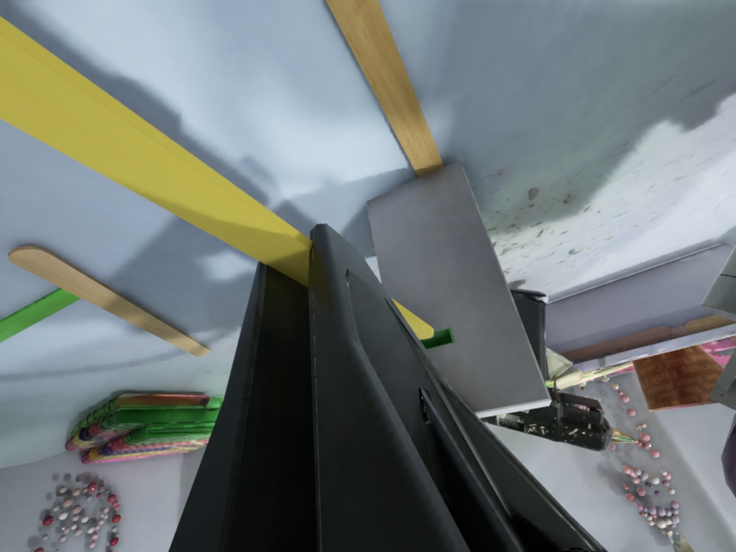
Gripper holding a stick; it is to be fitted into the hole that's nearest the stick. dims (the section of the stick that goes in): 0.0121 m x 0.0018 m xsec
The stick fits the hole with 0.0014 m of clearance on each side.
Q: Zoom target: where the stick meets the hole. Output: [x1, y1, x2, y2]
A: [380, 290, 480, 390]
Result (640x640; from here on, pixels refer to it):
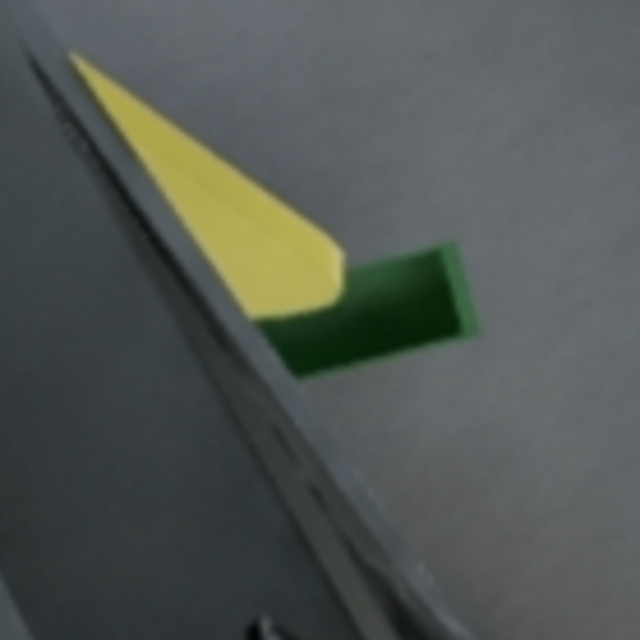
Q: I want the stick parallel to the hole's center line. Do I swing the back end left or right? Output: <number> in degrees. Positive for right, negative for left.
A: +10
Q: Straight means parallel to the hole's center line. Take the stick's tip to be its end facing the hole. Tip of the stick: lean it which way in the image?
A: Left
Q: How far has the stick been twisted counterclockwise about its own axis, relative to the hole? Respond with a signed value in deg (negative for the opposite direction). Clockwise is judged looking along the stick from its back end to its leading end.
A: -12
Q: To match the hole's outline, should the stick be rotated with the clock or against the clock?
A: against
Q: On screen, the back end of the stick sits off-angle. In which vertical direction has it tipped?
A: Up
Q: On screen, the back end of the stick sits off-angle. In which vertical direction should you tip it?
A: Down
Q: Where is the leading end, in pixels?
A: (267, 297)
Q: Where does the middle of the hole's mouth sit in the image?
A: (312, 328)
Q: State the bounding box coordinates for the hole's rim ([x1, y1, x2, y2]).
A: [170, 248, 464, 406]
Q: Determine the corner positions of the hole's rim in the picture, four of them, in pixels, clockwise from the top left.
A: (170, 322), (441, 248), (464, 335), (188, 406)
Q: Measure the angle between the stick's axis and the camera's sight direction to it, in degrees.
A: 32°
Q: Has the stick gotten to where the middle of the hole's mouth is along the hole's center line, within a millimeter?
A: no
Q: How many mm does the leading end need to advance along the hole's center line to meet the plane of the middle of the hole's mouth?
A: 7.6 mm
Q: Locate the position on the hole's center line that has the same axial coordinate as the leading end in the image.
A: (268, 299)
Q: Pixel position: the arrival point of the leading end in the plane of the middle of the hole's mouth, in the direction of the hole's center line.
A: (311, 327)
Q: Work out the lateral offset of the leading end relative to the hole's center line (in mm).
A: 0.1 mm
